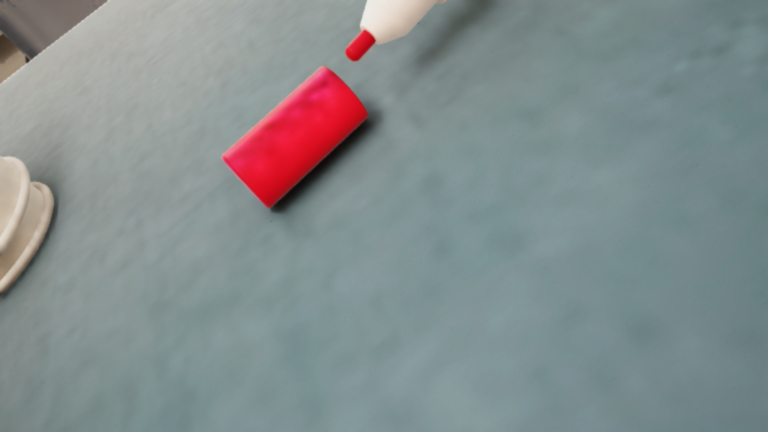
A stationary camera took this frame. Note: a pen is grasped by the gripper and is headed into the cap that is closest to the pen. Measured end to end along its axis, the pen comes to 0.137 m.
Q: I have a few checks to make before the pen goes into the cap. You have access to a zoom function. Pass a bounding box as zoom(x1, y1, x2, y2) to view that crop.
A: zoom(260, 0, 460, 200)
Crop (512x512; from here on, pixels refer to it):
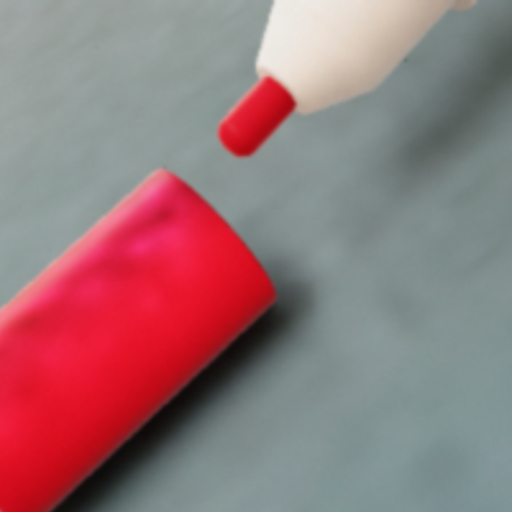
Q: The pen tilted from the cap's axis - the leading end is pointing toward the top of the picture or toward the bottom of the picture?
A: down
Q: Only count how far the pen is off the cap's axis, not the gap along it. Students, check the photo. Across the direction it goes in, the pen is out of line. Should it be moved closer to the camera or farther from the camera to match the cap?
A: Farther
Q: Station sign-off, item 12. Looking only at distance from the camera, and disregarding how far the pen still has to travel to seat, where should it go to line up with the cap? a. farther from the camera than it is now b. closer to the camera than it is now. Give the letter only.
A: a
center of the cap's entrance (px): (218, 234)
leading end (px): (227, 148)
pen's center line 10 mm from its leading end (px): (303, 66)
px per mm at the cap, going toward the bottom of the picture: 11.3
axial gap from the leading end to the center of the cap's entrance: 5.0 mm
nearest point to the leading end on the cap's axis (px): (258, 197)
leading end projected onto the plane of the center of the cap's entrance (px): (185, 186)
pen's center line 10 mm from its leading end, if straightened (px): (310, 72)
